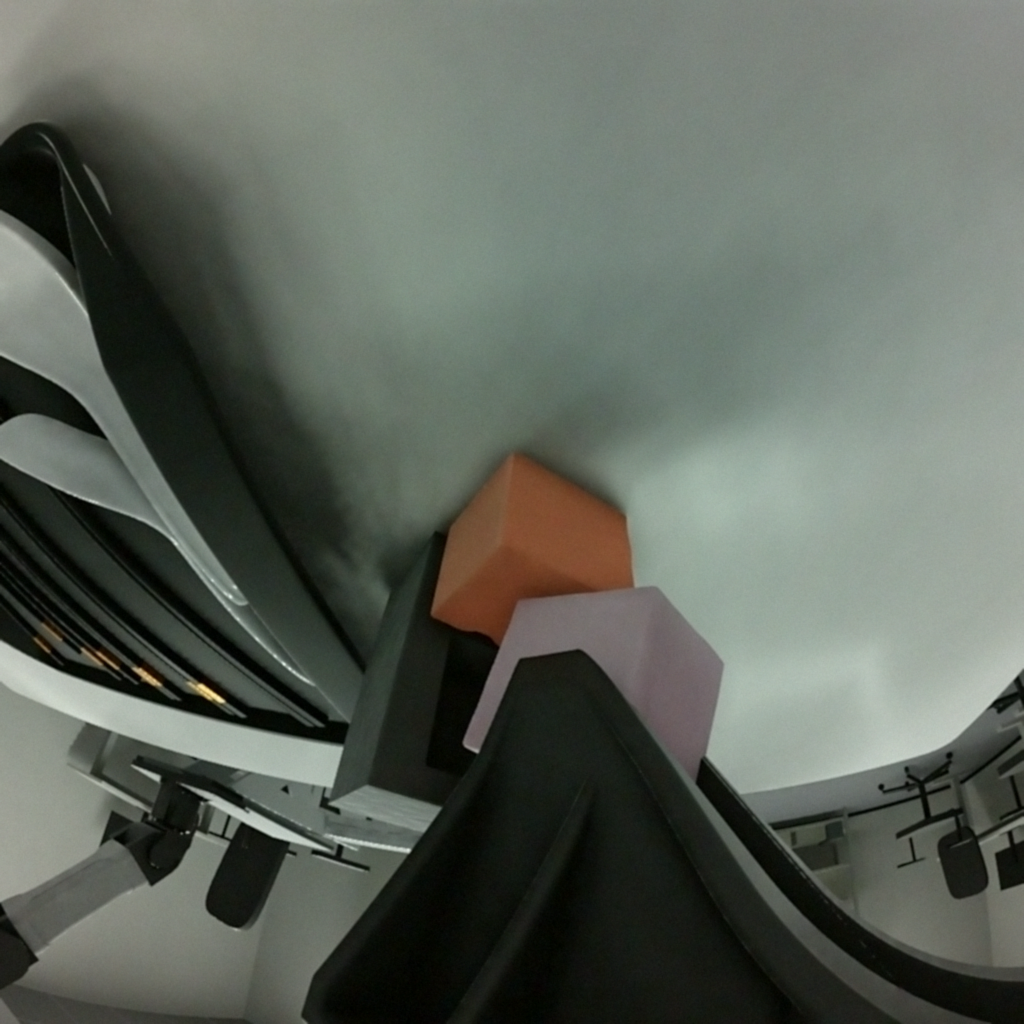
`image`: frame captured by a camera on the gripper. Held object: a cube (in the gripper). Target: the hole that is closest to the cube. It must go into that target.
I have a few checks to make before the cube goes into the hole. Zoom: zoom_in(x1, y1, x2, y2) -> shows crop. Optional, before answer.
zoom_in(370, 530, 730, 890)
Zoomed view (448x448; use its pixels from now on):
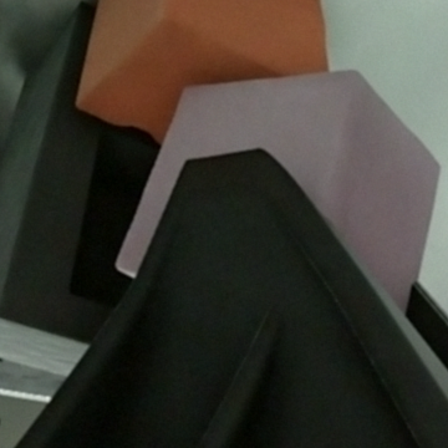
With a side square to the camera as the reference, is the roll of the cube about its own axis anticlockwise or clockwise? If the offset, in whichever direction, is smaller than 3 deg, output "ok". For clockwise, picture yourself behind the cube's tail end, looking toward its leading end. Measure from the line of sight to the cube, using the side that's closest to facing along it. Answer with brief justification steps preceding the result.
Across its leading end, its midline runs from (182, 299) to (241, 131)
Square to the camera, that would run from (202, 303) to (223, 122)
So it's rolled about 18° clockwise
Answer: clockwise
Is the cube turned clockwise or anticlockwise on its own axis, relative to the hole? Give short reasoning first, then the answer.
Across its leading end, its midline runs from (182, 299) to (241, 131)
Matched to the hole, that would run from (185, 300) to (238, 129)
So it's rolled about 3° clockwise
Answer: clockwise
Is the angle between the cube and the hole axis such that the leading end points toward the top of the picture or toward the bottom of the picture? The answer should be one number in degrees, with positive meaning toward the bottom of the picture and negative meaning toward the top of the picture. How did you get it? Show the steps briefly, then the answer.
Leading end at (213, 213)
30 mm back along its center line: (360, 223)
If it were straight, that would be at (327, 143)
The difference has a component of 86.7 px toward the bottom of the picture
At about 6.54 px/mm, that's 86.7 / 6.54 = 13.3 mm
Its tail end leans asin(13.3 / 30) = 26° that way, so its leading end points toward the top of the picture
Answer: -26
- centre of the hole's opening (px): (170, 234)
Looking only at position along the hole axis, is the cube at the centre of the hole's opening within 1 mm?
no
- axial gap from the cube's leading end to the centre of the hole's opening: 14.7 mm
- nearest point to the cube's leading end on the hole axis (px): (212, 210)
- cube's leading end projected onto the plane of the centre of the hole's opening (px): (171, 236)
